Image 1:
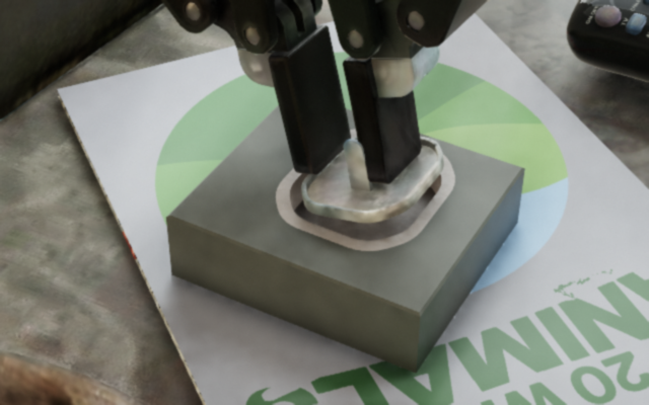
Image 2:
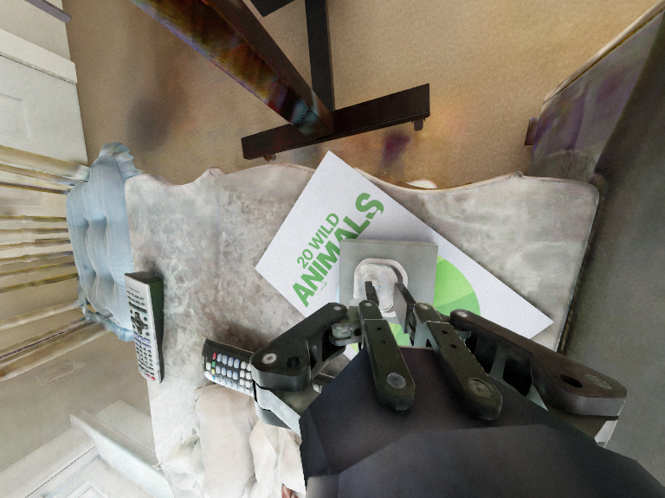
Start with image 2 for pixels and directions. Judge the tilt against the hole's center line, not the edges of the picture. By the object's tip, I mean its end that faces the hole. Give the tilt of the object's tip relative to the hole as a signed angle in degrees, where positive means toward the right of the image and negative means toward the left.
-13°
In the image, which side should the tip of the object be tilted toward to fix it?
Right
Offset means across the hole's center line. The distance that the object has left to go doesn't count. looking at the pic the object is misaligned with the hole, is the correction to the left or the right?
to the right
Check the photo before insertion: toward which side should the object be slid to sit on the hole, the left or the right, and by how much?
The right, 3.6 mm
